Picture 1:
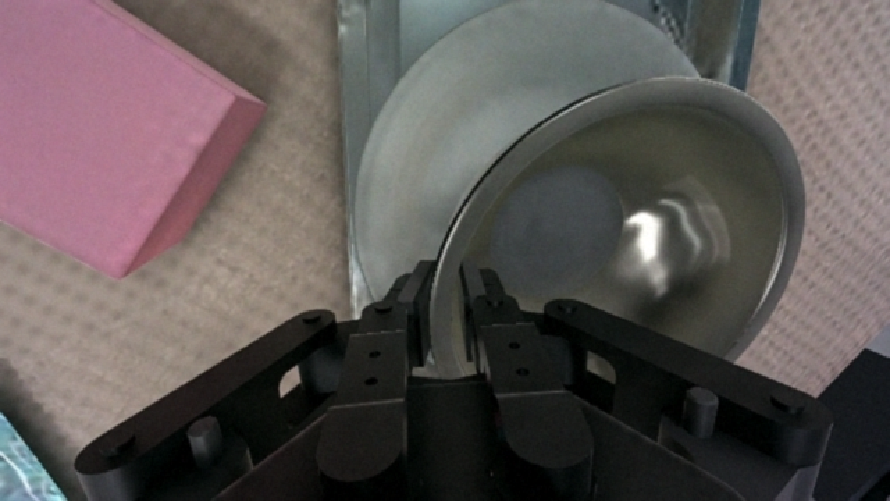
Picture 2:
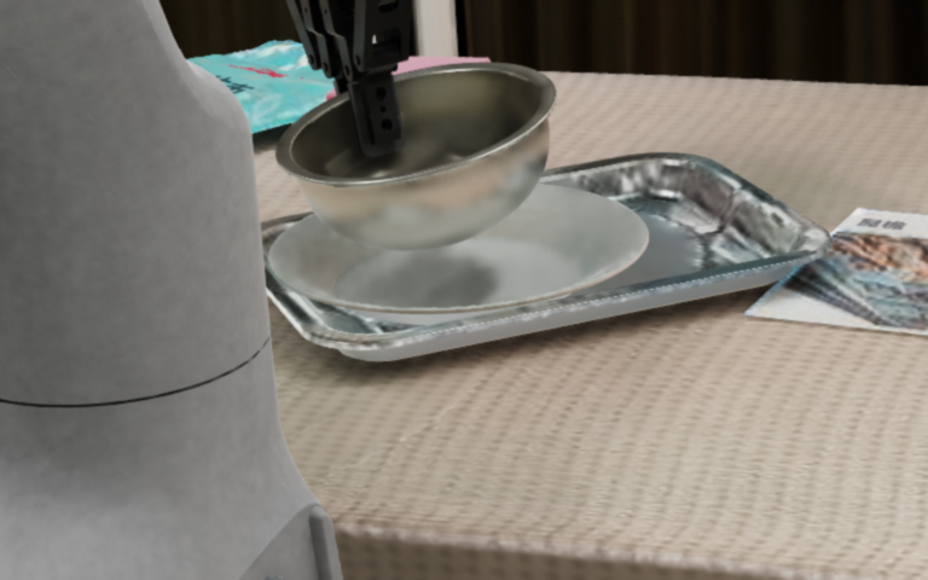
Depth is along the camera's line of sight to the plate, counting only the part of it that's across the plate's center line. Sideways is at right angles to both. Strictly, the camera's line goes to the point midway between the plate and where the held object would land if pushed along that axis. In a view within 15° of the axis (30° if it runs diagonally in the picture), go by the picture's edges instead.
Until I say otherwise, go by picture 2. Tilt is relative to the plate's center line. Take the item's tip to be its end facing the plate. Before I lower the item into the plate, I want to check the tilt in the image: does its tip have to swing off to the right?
No
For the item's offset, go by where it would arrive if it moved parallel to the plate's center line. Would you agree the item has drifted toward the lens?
No
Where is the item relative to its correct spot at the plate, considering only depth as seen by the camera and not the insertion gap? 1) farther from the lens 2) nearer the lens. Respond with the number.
1
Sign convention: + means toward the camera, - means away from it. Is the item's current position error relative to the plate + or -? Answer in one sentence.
The error is -.
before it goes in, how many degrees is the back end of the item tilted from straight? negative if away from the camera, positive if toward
+4°
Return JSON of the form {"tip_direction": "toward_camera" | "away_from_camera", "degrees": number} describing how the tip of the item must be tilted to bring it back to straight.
{"tip_direction": "toward_camera", "degrees": 4}
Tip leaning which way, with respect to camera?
Away from the camera.
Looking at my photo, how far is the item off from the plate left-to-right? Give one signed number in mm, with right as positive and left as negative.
-7 mm
